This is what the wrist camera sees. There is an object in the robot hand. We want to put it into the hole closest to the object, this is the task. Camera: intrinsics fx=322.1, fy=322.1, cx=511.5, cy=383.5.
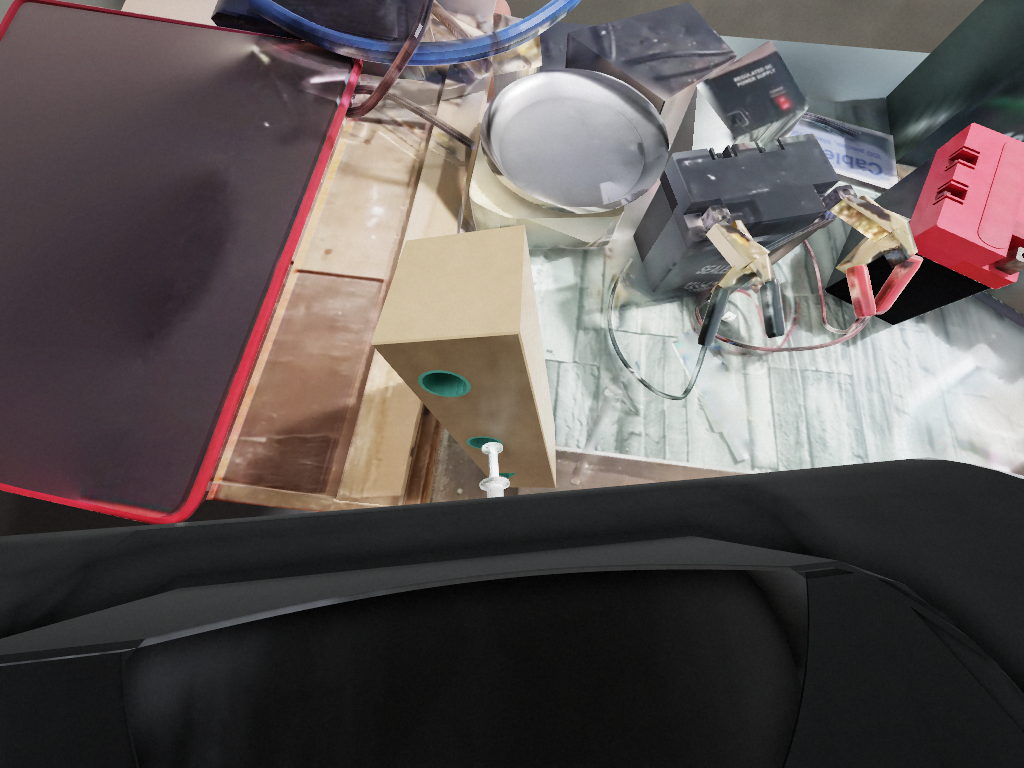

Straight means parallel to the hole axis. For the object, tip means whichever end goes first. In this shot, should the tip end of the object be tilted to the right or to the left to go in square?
It should be tilted to the right.
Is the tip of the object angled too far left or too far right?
Too far left
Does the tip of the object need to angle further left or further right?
Further right
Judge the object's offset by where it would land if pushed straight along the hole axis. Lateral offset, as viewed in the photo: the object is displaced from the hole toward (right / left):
Right
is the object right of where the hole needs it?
yes
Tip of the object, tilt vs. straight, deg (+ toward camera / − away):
-8°
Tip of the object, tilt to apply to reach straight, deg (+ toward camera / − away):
8°
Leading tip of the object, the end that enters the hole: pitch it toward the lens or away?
Toward the lens
